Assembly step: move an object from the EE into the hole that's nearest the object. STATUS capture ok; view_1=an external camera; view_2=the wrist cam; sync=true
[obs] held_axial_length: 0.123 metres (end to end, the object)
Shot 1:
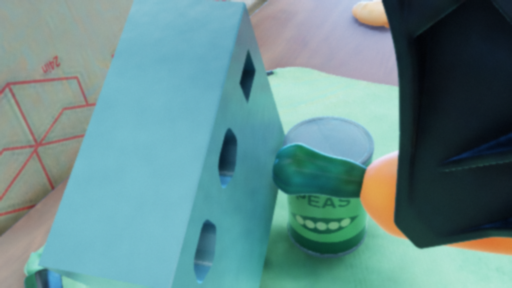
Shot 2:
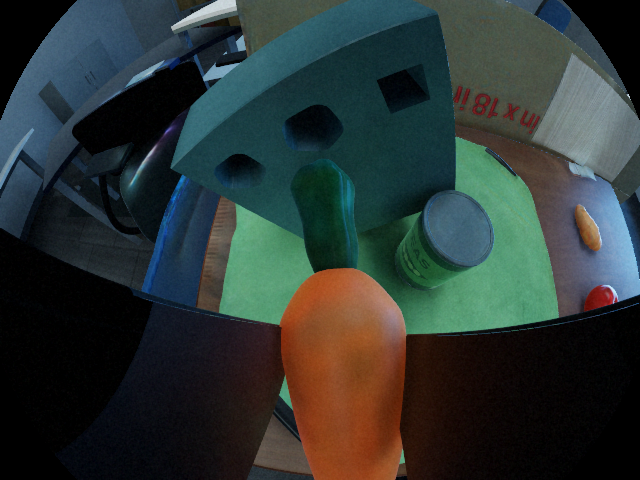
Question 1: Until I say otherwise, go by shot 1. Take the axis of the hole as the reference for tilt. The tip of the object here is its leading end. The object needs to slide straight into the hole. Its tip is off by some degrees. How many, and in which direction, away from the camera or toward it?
2 degrees, toward the camera.
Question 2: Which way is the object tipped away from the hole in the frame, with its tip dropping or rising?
rising
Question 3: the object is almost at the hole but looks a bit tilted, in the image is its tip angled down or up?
its tip is angled up.
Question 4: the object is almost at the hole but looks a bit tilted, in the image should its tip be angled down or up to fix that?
its tip should be angled down.
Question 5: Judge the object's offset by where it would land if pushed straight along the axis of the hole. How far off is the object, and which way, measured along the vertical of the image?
0.7 mm toward the bottom
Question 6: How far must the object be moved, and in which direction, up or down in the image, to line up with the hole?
0.7 mm up
